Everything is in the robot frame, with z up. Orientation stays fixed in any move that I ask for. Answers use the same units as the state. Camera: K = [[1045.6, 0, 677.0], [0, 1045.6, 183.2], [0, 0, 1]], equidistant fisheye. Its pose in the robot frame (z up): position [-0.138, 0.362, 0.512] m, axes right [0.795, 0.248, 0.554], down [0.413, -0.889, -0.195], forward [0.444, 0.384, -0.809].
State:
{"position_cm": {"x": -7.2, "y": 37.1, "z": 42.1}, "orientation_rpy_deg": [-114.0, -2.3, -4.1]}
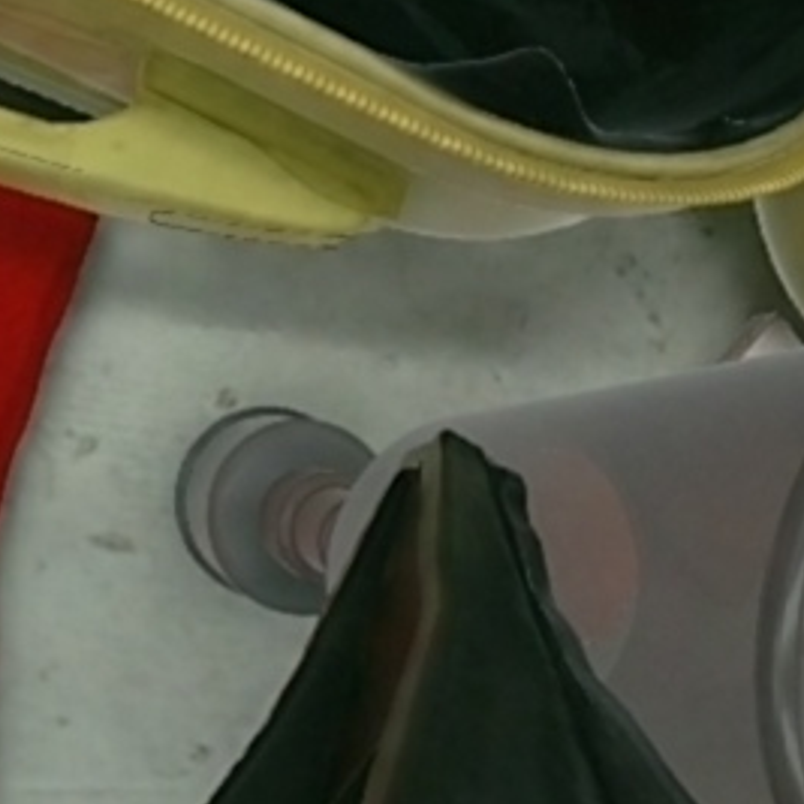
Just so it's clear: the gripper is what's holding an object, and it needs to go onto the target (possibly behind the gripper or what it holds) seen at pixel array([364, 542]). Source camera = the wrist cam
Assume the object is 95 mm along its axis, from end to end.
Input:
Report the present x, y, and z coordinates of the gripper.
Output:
{"x": -7.2, "y": 37.1, "z": 42.1}
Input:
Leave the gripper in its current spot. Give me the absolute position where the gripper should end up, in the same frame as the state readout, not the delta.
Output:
{"x": -7.2, "y": 37.1, "z": 42.1}
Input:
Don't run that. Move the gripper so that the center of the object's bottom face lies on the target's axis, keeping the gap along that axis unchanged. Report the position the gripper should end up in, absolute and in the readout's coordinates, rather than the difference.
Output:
{"x": -8.2, "y": 37.0, "z": 42.1}
